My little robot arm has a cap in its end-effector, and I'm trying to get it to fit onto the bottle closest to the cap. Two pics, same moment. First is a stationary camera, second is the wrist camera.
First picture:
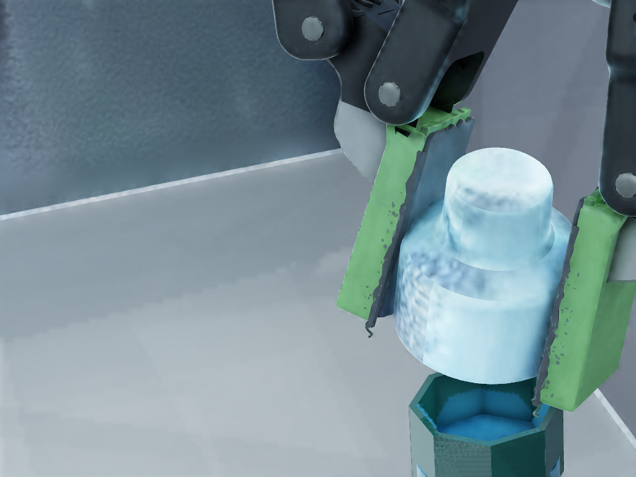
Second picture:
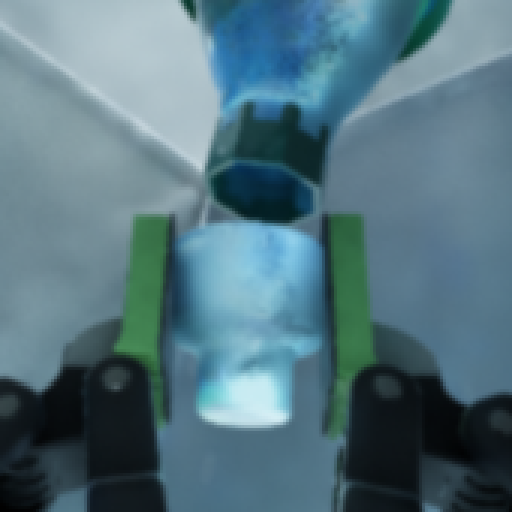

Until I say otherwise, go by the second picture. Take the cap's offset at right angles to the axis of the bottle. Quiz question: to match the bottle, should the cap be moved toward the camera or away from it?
Away from it
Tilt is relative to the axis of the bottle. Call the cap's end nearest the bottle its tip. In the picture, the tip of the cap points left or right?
left
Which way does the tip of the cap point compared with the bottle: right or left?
Left
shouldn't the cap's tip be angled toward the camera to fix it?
no
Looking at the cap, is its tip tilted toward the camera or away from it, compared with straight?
toward
